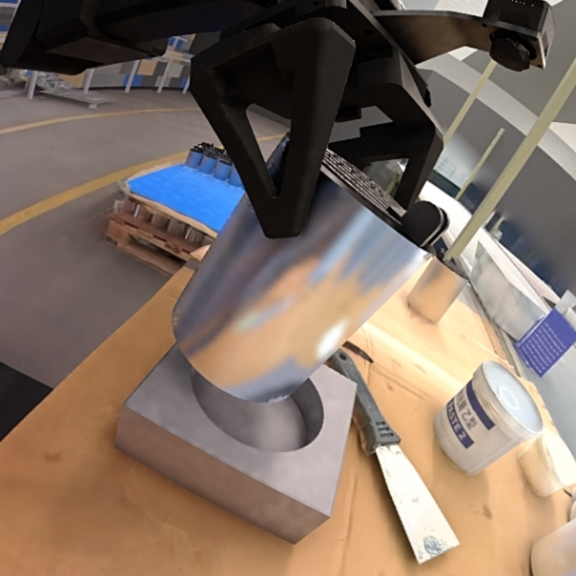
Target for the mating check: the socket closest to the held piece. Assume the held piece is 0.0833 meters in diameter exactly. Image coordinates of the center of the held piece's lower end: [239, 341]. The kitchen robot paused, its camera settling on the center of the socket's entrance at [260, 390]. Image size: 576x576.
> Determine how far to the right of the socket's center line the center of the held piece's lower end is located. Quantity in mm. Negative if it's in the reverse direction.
-25
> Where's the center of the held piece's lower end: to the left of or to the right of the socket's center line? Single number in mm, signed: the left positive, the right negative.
25
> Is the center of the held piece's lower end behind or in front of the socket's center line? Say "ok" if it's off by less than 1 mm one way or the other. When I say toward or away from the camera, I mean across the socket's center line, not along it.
Behind
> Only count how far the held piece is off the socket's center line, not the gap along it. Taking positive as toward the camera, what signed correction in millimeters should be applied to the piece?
+7 mm
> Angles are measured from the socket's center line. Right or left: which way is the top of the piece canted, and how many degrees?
Right, 9 degrees
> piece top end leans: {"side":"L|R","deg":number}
{"side":"R","deg":9}
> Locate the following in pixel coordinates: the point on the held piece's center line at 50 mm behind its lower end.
[290, 277]
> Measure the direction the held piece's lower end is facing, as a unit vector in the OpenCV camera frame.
[-0.54, 0.57, 0.62]
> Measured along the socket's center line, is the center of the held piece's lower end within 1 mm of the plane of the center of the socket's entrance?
No
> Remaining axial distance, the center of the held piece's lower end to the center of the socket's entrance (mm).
19 mm
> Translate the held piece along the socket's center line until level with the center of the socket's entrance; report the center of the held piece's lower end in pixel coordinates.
[228, 363]
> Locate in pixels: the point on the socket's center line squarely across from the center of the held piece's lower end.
[274, 369]
